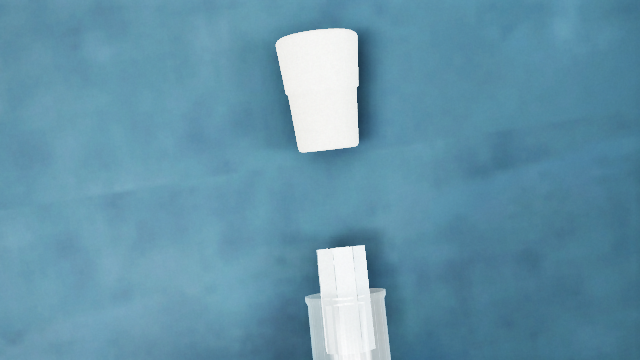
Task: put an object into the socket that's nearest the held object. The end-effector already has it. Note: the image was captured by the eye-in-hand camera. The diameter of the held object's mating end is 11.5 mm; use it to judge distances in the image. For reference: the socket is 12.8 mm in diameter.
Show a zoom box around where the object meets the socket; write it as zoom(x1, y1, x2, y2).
zoom(170, 10, 520, 360)
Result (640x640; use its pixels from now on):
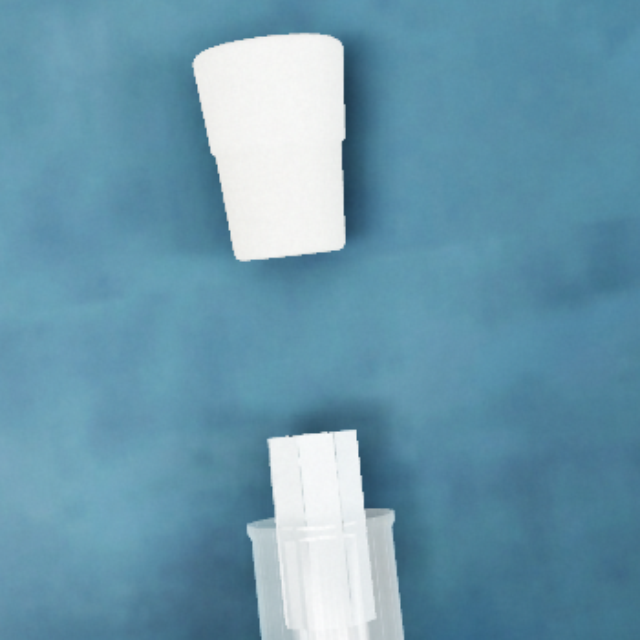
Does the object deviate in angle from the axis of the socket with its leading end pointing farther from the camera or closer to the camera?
Farther
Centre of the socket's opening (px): (290, 254)
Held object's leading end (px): (311, 434)
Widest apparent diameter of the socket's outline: 97 px
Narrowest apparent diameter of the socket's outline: 2 px
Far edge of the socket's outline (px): (290, 253)
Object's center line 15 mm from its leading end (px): (322, 548)
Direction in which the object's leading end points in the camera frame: [-0.10, -0.99, 0.11]
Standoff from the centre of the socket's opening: 24 mm
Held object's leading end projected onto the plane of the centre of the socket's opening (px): (290, 254)
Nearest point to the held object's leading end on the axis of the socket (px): (311, 434)
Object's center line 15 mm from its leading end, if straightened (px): (323, 544)
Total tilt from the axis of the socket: 10°
